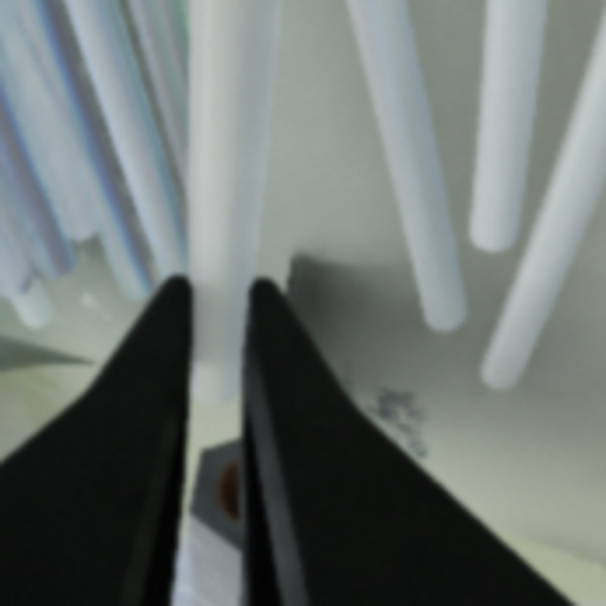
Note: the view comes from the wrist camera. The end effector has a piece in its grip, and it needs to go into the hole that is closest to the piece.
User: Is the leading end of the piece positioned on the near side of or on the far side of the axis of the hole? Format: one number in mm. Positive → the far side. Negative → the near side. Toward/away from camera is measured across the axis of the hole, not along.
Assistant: 5.5
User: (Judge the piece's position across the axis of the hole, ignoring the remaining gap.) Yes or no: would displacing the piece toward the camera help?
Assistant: Yes
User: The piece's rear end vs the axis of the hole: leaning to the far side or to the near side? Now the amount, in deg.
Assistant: 0 deg
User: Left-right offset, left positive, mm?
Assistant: 7.1 mm
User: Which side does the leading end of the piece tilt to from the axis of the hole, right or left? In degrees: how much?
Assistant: Left, 1 deg
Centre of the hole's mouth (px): x=255, y=490
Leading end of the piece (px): x=215, y=382
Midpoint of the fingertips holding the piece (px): x=219, y=315
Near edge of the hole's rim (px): x=254, y=523
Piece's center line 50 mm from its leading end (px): x=227, y=142
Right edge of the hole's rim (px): x=292, y=492
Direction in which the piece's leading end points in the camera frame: [-0.04, 0.71, 0.70]
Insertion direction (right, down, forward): [-0.02, 0.72, 0.70]
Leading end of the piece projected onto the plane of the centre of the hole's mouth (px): x=213, y=456
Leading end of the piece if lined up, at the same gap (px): x=264, y=420
